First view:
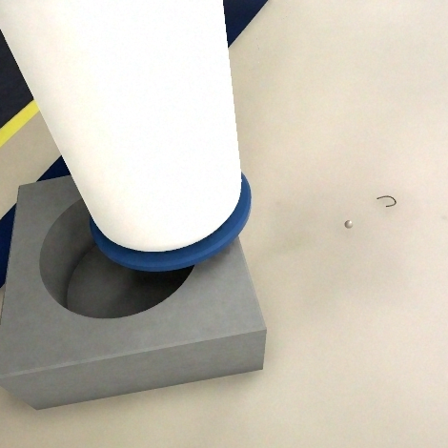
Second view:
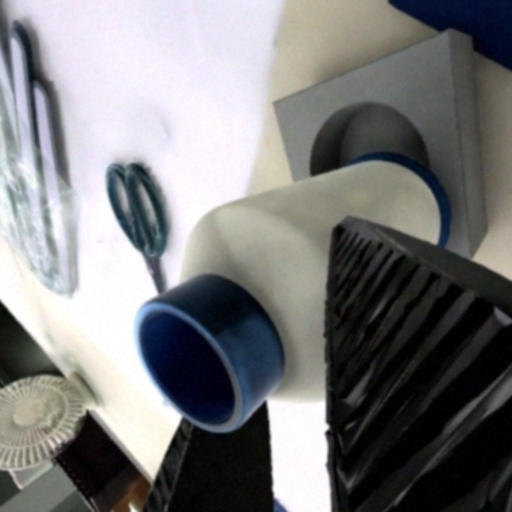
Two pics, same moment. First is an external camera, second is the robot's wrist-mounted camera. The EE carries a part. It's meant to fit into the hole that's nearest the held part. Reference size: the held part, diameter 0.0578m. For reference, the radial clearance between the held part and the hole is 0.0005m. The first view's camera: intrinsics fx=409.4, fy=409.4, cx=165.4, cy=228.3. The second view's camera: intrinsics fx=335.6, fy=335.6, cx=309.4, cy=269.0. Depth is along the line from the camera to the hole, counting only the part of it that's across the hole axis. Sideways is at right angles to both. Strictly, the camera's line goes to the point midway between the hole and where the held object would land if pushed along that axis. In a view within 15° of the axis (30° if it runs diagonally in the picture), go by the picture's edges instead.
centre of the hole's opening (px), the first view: (118, 242)
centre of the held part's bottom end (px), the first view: (169, 207)
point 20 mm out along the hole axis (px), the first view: (103, 206)
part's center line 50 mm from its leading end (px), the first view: (132, 76)
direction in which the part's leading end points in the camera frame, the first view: [0.21, 0.68, 0.71]
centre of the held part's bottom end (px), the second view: (382, 219)
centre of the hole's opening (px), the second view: (363, 174)
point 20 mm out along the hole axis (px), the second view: (341, 184)
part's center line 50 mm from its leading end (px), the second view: (332, 258)
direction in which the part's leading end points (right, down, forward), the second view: [0.49, -0.37, 0.79]
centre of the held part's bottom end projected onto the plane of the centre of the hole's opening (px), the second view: (386, 216)
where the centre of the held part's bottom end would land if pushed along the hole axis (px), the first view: (171, 216)
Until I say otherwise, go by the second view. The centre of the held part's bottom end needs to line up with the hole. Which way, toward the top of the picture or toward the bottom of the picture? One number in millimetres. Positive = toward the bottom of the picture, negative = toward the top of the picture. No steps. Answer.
-21.6
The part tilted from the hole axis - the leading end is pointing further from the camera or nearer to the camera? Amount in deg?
further, 6 deg
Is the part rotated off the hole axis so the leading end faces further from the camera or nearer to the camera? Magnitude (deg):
further, 6 deg
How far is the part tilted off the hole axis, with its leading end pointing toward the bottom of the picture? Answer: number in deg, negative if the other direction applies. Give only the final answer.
0
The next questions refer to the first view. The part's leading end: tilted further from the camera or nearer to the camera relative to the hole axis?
nearer
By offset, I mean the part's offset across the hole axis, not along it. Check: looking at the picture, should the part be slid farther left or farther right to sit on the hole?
Farther left
